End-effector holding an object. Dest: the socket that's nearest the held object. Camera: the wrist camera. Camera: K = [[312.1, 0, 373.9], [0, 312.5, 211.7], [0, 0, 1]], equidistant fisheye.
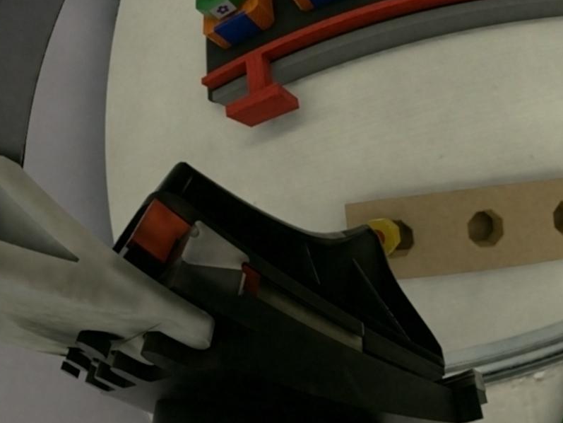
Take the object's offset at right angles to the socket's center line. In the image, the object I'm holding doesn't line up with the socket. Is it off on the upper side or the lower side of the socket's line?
upper
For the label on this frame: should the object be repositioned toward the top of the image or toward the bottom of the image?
Bottom
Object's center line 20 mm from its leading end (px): (381, 236)
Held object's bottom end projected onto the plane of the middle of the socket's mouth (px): (392, 231)
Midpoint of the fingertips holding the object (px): (348, 227)
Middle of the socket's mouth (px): (395, 239)
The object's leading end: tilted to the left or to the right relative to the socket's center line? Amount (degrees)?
Right, 10 degrees
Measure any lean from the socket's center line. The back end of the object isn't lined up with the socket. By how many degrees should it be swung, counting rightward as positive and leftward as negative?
+10°
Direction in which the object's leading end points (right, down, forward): [0.35, -0.07, 0.93]
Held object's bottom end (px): (391, 232)
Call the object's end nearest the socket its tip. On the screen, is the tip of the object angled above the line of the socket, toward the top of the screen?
Yes
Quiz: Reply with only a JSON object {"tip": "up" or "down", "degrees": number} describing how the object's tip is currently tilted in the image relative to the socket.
{"tip": "up", "degrees": 4}
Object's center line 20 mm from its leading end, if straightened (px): (387, 234)
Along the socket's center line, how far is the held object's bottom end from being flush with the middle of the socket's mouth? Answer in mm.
Can't tell exactly from nearly end-on: probably 0 to 16 mm. A look from the side would settle it.
